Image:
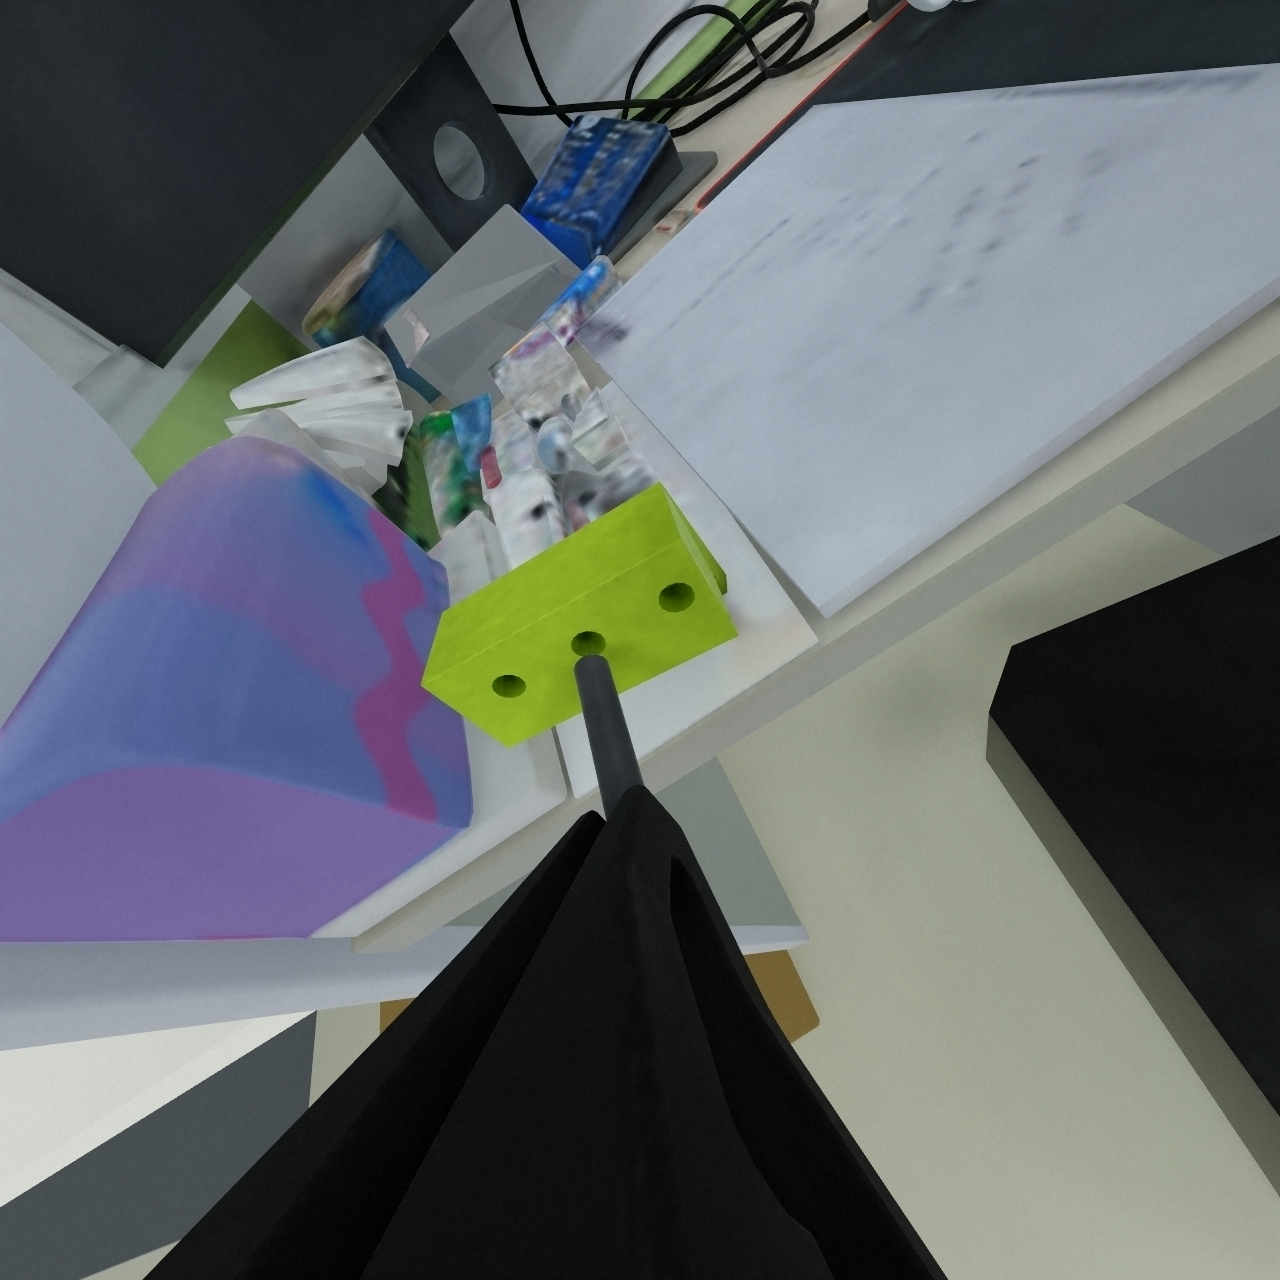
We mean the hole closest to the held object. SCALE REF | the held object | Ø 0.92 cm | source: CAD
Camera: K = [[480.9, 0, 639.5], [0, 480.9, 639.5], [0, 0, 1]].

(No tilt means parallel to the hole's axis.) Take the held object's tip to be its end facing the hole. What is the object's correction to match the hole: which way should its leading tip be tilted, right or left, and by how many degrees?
Right, 8 degrees
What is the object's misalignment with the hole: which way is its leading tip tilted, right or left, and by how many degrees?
Left, 8 degrees
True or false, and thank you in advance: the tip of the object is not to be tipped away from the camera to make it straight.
False
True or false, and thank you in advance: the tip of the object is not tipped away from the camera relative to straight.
True
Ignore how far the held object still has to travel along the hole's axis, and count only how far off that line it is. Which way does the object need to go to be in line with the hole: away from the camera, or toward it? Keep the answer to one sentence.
It needs to go away from the camera.
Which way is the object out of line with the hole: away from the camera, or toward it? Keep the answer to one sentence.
It is out of line toward the camera.
